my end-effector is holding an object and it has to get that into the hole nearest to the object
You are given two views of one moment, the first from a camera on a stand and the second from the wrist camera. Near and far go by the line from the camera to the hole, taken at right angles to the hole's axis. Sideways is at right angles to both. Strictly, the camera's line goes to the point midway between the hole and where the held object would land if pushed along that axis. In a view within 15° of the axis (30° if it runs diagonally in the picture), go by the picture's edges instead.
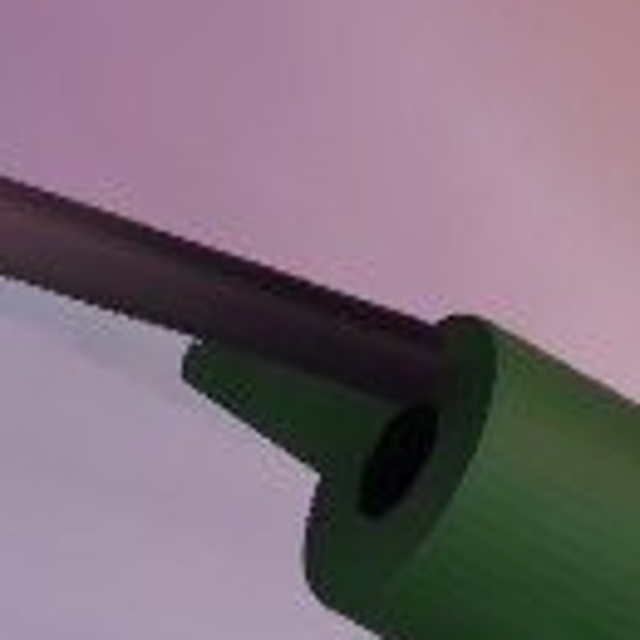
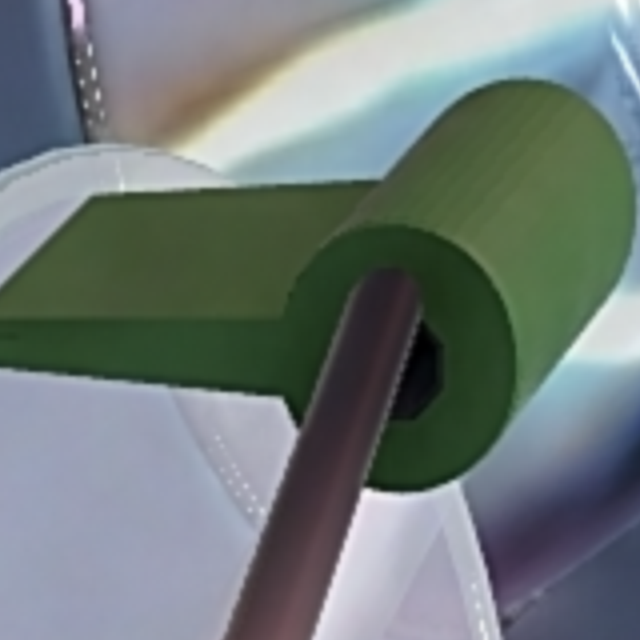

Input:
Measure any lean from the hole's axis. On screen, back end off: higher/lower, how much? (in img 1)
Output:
Lower, 9°

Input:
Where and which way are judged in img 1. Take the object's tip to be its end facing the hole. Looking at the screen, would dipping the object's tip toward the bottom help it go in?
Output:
Yes

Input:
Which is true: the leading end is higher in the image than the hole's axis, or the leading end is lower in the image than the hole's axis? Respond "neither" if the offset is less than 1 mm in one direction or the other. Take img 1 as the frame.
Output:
Higher

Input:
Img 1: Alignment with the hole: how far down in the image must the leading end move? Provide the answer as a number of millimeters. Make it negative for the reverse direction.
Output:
4.8

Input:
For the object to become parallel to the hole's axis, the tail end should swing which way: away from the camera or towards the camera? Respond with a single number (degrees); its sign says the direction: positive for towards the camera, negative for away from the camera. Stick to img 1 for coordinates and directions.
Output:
-12

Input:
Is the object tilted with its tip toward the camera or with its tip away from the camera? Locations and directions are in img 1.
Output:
It's tilted 12° with its tip away from the camera.
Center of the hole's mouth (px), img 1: [398, 458]
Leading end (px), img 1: [416, 363]
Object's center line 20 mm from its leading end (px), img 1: [104, 259]
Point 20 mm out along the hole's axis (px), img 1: [81, 285]
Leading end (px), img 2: [386, 302]
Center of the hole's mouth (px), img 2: [393, 366]
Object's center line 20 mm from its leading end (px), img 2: [309, 521]
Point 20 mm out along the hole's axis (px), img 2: [255, 531]
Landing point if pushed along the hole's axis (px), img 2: [398, 288]
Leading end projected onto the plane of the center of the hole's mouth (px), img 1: [444, 378]
